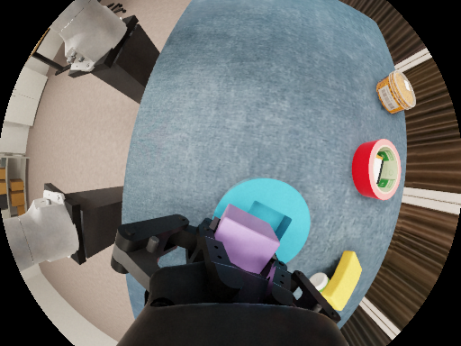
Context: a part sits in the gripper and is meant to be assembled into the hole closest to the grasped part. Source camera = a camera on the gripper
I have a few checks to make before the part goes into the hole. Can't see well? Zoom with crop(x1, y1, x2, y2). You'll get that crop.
crop(160, 140, 320, 300)
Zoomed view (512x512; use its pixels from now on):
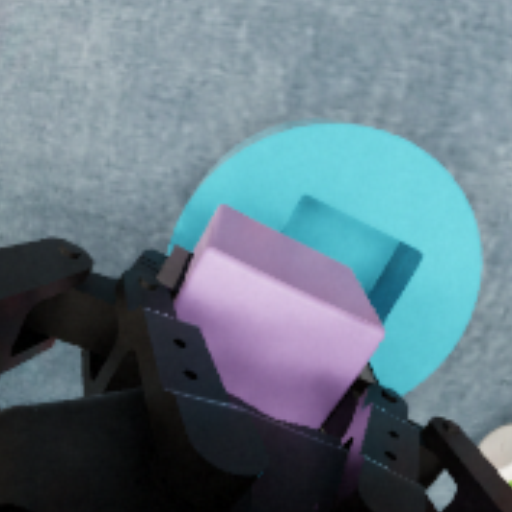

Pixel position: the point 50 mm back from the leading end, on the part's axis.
[248, 374]

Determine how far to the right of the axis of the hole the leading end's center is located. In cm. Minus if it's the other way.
-2.86

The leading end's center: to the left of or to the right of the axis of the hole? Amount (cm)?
left, 2.86 cm

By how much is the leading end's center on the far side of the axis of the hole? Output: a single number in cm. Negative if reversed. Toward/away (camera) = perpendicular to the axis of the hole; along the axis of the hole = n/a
-1.03

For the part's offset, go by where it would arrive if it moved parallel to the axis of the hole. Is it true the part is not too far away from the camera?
Yes

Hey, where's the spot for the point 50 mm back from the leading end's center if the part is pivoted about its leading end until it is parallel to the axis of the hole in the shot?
[248, 373]

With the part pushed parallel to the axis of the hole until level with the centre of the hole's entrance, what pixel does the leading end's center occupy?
[251, 278]

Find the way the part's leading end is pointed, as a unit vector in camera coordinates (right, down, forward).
[0.05, -0.02, 1.00]

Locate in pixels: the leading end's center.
[250, 299]

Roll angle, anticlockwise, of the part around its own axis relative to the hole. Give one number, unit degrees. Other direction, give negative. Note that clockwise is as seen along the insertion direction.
0

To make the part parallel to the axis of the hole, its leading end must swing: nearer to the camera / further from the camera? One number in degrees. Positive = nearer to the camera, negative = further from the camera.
0

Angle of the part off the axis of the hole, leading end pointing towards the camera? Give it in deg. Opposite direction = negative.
0

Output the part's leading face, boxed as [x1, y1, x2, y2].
[151, 201, 352, 384]

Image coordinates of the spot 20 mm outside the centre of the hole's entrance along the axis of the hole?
[337, 308]
